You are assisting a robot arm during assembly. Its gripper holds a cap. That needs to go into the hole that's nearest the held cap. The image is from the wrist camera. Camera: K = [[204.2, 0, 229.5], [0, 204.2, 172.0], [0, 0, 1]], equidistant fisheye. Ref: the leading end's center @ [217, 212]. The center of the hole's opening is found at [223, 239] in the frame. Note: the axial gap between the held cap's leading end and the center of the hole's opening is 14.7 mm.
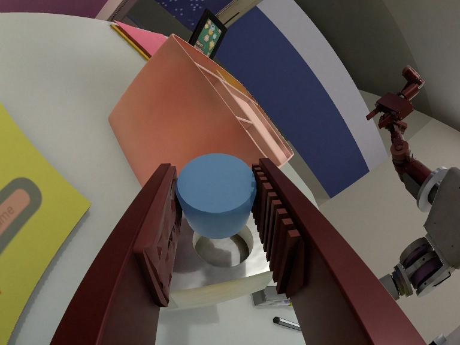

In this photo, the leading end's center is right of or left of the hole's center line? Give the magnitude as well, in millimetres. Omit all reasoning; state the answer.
left, 3.5 mm
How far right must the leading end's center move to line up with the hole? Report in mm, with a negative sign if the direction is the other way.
3.5
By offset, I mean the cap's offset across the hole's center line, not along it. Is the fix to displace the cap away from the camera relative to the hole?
No
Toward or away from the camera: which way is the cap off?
Away from the camera
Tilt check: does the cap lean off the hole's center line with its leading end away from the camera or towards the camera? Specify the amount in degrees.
away, 7°
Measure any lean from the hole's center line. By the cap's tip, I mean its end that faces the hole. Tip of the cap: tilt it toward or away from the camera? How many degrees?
Toward, 7°
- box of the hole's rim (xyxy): [192, 215, 253, 267]
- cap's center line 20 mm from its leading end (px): [215, 181]
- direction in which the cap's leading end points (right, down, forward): [-0.02, 0.68, 0.73]
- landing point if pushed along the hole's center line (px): [216, 231]
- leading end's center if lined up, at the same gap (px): [225, 221]
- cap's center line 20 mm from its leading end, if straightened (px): [220, 176]
